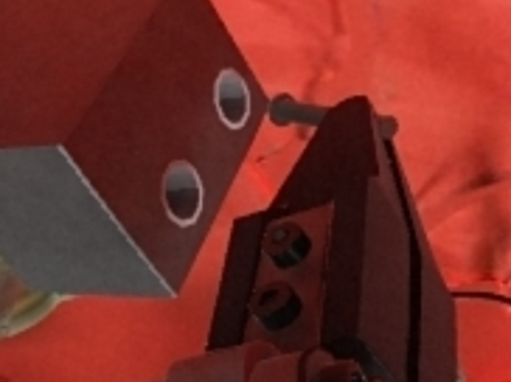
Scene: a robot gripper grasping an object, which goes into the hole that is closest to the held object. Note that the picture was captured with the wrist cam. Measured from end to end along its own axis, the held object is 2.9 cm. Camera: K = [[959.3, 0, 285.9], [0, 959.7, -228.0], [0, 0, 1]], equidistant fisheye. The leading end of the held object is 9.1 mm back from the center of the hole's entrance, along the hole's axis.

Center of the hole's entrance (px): (232, 98)
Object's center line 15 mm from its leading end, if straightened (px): (348, 97)
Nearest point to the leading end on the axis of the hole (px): (273, 92)
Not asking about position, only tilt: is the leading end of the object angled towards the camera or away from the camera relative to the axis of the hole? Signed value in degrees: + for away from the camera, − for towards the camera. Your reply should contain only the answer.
20.6
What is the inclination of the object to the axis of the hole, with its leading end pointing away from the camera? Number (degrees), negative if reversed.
20.6
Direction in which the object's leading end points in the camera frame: [-0.64, 0.15, 0.75]
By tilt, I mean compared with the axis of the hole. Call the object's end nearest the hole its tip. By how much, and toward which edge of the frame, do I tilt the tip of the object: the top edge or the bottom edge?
11.5° toward the bottom edge
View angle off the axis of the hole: 56.5°
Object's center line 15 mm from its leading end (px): (331, 118)
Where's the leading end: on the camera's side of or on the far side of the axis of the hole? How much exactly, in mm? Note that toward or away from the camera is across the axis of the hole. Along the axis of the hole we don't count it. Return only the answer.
0.1 mm to the camera's side
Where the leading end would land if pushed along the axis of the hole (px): (234, 114)
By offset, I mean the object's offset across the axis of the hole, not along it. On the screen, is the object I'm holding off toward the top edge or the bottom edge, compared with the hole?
bottom
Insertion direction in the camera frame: [-0.85, 0.29, 0.43]
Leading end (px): (275, 108)
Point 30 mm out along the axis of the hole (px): (376, 76)
